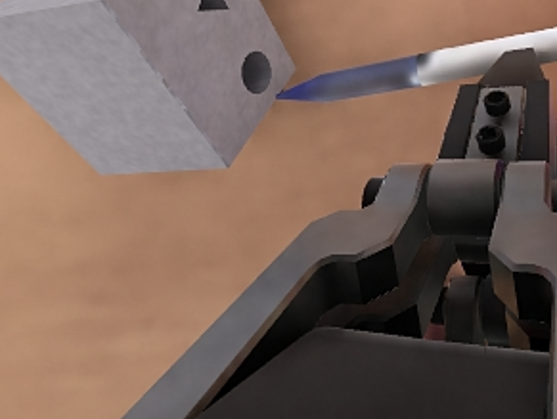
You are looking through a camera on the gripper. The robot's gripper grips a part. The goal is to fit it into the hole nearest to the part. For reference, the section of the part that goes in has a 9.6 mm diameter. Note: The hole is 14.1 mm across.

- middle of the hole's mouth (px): [257, 72]
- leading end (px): [276, 97]
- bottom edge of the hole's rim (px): [257, 94]
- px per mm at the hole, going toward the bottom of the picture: 3.0
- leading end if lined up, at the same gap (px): [279, 70]
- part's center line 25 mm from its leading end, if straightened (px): [347, 90]
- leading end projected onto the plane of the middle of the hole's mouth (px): [254, 99]

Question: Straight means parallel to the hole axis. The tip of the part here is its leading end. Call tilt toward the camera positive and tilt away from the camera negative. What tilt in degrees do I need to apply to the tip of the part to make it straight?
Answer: -7°

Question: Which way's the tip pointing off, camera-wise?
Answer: Toward the camera.

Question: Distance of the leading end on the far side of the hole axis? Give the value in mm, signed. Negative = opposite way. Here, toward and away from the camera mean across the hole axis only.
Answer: -1.9

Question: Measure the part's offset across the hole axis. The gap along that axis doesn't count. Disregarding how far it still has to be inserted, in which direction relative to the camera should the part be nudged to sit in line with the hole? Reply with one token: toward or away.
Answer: away
